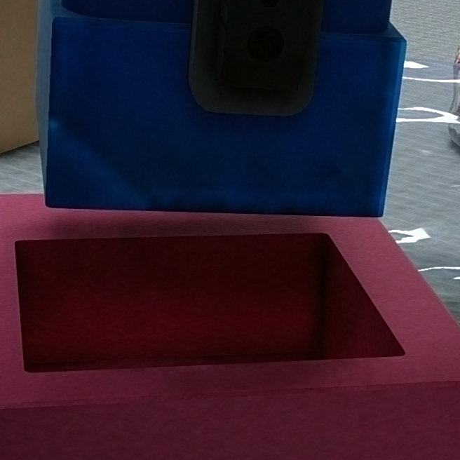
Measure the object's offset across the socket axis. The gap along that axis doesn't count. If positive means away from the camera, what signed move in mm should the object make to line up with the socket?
-25.7 mm

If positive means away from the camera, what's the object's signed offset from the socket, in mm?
+25.7 mm

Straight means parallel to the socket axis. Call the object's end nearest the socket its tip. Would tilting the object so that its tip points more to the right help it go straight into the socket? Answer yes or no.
yes

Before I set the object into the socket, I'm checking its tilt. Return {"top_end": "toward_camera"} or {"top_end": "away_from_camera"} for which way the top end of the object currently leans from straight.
{"top_end": "toward_camera"}

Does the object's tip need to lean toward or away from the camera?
It needs to lean toward the camera.

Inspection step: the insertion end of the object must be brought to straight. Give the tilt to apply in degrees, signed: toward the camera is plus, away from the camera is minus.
4°
